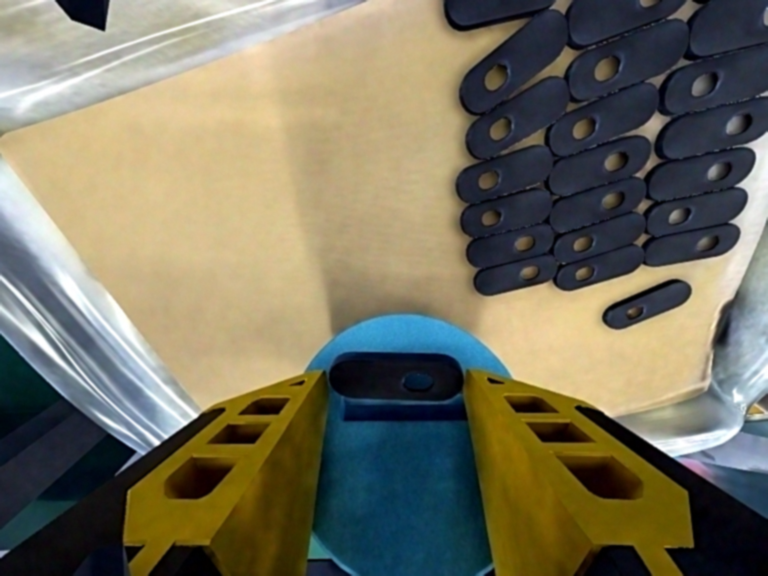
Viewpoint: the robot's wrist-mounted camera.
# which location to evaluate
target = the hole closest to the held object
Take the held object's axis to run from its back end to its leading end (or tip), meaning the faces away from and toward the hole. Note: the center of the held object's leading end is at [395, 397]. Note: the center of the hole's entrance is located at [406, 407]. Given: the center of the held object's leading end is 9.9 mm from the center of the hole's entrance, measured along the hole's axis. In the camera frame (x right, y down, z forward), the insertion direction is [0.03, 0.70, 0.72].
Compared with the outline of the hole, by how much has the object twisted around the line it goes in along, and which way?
Clockwise, 2°.
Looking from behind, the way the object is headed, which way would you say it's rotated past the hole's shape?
Clockwise.
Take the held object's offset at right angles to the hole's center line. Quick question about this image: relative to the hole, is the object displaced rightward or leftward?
It's displaced leftward.
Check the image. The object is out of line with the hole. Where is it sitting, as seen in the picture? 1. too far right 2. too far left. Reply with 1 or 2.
2
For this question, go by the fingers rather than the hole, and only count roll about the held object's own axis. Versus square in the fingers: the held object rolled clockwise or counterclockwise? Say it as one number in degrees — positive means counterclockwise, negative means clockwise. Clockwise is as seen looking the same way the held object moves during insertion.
-1
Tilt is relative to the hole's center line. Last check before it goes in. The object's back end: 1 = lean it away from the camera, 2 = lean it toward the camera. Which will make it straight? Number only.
2
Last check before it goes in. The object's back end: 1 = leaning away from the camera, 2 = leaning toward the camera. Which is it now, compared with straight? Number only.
1
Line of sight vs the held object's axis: 41 deg
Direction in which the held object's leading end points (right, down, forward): [0.02, 0.91, 0.42]
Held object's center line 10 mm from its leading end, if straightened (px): [395, 386]
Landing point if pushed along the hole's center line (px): [395, 406]
